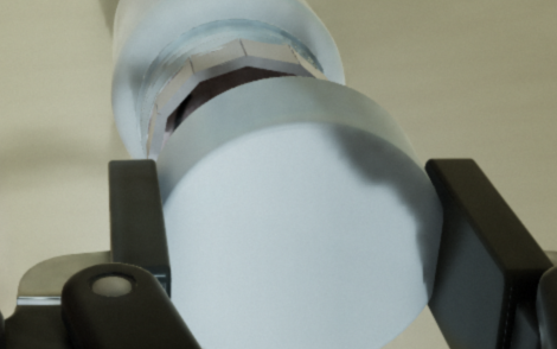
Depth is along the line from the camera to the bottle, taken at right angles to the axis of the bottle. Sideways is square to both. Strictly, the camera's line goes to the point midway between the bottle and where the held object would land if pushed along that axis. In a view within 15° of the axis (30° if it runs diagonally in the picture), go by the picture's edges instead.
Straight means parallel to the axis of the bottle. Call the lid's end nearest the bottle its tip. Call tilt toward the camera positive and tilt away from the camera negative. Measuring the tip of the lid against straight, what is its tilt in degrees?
+6°
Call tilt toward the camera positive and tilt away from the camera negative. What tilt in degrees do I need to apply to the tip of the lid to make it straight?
-6°
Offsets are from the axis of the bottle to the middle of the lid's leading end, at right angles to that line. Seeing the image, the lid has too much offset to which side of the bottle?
The right
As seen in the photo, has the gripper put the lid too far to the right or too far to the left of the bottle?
It has put it too far to the right.
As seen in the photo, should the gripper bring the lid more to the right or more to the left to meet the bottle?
It should bring it more to the left.
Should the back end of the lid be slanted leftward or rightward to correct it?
It should be slanted rightward.
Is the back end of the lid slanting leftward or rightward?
It slants leftward.
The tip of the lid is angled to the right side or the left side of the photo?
It is angled to the right side.
